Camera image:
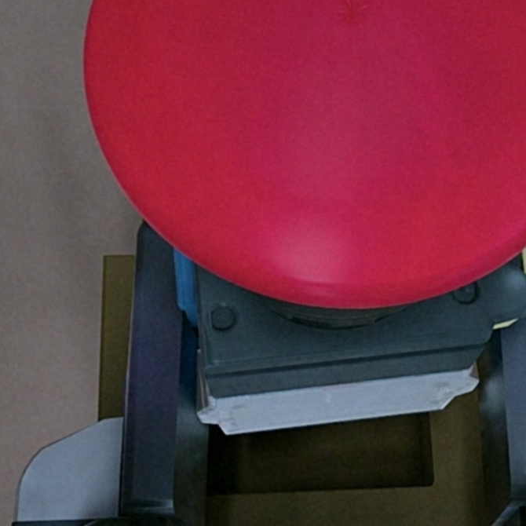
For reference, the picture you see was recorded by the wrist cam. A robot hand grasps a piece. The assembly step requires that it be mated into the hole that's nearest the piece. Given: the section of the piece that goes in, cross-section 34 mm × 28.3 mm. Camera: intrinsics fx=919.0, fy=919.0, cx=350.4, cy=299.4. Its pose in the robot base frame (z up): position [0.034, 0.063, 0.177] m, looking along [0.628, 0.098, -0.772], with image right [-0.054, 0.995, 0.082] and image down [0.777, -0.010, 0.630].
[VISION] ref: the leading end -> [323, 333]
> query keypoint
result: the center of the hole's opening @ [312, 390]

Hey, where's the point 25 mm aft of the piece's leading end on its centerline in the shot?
[328, 278]
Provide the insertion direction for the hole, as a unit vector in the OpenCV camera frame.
[-0.09, 0.30, 0.95]
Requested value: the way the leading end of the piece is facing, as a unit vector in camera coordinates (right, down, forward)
[-0.05, 0.31, 0.95]
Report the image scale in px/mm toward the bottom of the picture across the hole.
6.0
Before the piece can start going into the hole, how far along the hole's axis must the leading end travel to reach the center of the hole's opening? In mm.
Hard to tell when looking along the axis: probably 1 to 17 mm. A side view would help.
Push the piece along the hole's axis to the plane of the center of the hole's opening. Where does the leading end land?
[318, 356]
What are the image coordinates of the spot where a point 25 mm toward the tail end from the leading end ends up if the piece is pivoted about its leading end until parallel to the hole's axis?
[335, 281]
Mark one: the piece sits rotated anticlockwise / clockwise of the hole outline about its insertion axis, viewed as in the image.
anticlockwise
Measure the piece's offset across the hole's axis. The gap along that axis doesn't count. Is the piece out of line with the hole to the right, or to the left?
right
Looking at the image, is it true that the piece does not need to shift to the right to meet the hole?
Yes
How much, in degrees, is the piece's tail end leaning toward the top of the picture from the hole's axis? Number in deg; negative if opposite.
0.8
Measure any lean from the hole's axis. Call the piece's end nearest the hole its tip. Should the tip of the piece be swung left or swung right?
It should be swung left.
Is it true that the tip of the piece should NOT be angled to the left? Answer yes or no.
no
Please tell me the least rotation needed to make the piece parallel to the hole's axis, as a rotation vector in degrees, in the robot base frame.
[-1, 1, -2]
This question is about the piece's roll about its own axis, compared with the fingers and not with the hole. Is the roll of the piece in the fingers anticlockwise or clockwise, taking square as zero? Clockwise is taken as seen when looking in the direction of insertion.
anticlockwise
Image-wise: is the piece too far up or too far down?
Too far up
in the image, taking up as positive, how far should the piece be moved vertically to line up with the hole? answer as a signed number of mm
-5.8 mm
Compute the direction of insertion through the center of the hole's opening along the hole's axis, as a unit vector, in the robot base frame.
[0.83, 0.00, -0.55]
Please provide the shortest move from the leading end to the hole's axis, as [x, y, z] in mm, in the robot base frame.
[3.2, -1.1, 4.8]
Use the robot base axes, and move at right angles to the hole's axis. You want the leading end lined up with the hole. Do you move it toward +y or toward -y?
-y
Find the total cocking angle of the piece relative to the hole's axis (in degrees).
2.2
